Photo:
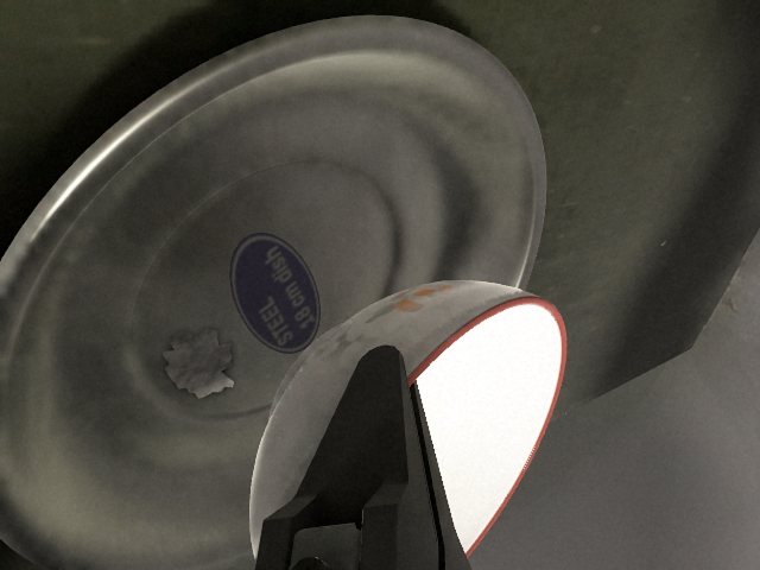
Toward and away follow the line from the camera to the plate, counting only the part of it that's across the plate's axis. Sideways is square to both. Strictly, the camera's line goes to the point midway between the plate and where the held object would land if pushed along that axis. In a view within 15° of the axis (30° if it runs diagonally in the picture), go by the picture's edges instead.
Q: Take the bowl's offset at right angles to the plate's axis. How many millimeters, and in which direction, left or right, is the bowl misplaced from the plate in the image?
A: 6.1 mm, left
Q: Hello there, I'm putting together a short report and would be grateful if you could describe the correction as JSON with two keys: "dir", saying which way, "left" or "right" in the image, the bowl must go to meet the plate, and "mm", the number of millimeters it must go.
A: {"dir": "right", "mm": 6.1}
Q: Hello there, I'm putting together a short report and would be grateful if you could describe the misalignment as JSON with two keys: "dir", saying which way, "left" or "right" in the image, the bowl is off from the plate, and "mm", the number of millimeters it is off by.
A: {"dir": "left", "mm": 6.1}
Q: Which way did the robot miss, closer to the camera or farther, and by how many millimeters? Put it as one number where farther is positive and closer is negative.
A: +1.4 mm
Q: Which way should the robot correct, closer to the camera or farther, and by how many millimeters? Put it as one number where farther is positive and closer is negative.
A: -1.4 mm
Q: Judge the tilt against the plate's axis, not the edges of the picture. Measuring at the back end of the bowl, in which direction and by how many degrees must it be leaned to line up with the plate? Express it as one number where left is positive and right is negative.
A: +8.7°
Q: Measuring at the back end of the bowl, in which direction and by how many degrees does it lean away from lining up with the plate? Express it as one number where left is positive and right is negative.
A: -8.7°
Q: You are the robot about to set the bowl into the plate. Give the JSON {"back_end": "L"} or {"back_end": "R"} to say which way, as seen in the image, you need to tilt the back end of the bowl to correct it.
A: {"back_end": "L"}
